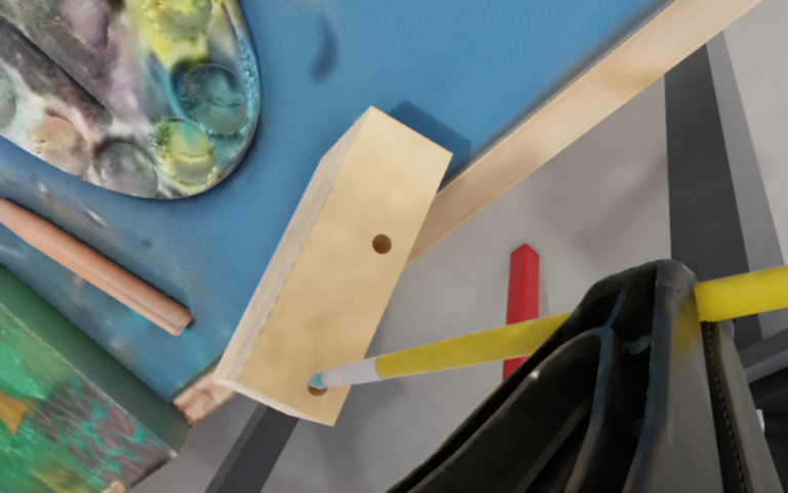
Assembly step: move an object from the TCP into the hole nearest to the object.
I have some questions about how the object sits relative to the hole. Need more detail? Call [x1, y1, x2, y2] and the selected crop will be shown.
[250, 310, 360, 420]
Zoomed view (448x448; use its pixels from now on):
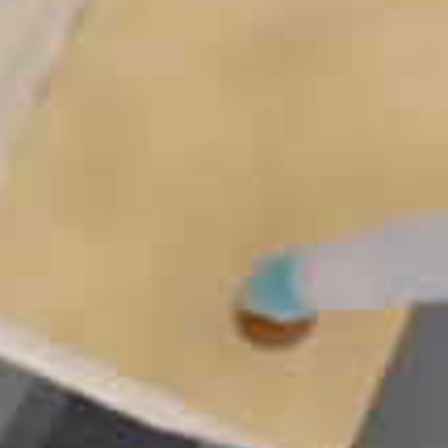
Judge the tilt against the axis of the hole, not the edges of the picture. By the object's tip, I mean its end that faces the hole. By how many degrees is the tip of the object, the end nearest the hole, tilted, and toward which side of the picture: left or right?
8° to the left
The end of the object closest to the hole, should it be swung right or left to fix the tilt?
It should be swung right.
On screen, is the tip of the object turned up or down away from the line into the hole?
down
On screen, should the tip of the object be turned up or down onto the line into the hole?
up
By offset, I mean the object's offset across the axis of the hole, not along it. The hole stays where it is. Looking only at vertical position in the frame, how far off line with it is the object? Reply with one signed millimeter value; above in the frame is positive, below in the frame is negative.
+1.2 mm
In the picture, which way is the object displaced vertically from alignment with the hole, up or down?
Up
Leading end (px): (250, 291)
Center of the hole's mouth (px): (276, 306)
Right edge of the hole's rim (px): (319, 305)
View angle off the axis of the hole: 14°
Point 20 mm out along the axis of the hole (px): (353, 311)
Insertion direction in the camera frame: [-0.34, 0.16, 0.93]
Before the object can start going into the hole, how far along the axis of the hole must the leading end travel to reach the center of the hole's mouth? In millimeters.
Can't tell exactly from nearly end-on: roughly 0 to 23 mm. A look from the side would settle it.
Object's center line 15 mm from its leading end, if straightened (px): (308, 294)
